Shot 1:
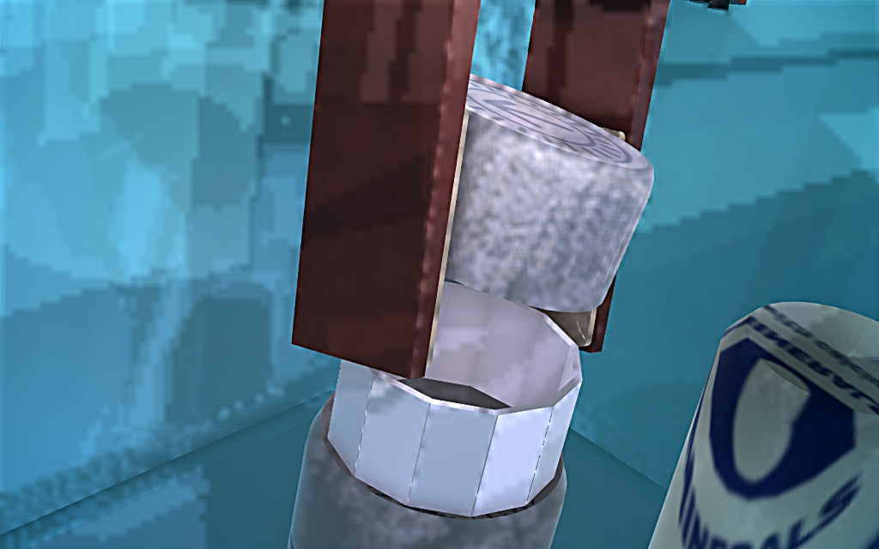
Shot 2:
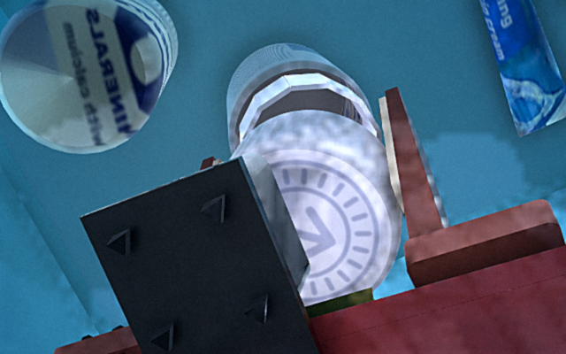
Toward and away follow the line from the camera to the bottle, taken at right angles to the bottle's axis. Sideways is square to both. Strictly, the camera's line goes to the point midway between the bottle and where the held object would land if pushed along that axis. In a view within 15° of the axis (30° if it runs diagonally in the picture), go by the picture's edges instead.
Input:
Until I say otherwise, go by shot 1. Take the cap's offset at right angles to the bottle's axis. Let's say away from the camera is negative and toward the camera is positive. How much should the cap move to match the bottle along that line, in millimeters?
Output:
+7.1 mm

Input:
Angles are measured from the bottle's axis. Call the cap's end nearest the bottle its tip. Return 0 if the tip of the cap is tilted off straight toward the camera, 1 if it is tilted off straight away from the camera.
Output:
0

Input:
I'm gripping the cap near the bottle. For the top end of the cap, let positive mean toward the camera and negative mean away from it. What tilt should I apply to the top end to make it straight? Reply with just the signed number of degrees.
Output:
12

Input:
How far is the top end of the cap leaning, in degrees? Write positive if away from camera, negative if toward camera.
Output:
+12°

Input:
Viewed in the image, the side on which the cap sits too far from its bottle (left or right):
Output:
Left

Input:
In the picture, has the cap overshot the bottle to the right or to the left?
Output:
It has overshot to the left.

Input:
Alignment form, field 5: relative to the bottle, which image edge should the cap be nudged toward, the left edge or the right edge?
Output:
Right edge

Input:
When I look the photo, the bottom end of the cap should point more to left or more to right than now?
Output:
right

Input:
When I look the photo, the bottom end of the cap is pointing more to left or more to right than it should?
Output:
left

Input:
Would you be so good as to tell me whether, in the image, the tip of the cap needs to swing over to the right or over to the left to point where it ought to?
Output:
It needs to swing 9° over to the right.
